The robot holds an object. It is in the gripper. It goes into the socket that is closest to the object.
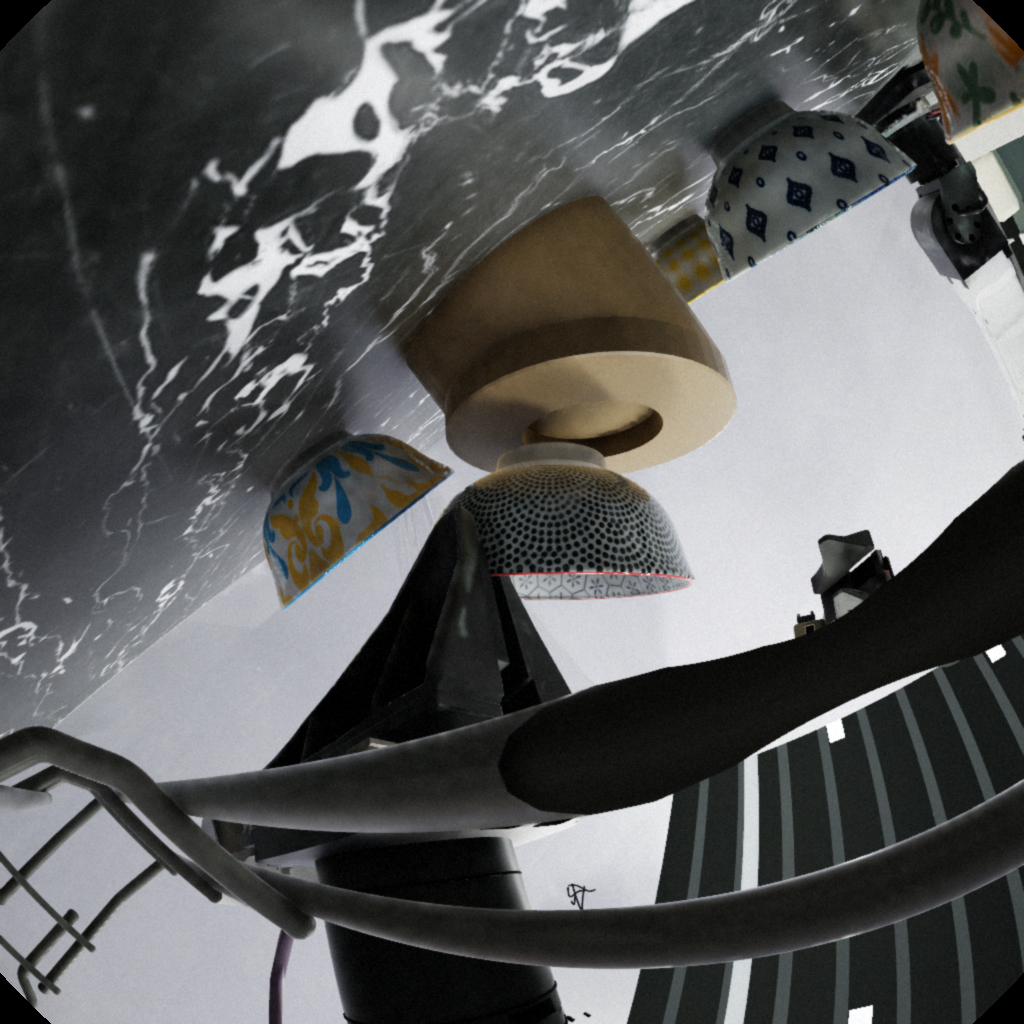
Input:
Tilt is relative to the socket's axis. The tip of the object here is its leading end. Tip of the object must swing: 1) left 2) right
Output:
1
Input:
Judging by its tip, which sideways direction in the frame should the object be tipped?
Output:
Left
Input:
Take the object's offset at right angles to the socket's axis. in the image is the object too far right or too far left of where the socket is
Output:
too far left
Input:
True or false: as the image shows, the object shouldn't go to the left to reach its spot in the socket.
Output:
True
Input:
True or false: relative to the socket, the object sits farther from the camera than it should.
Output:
True
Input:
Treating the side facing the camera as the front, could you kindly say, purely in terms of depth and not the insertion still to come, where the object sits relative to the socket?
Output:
Behind it
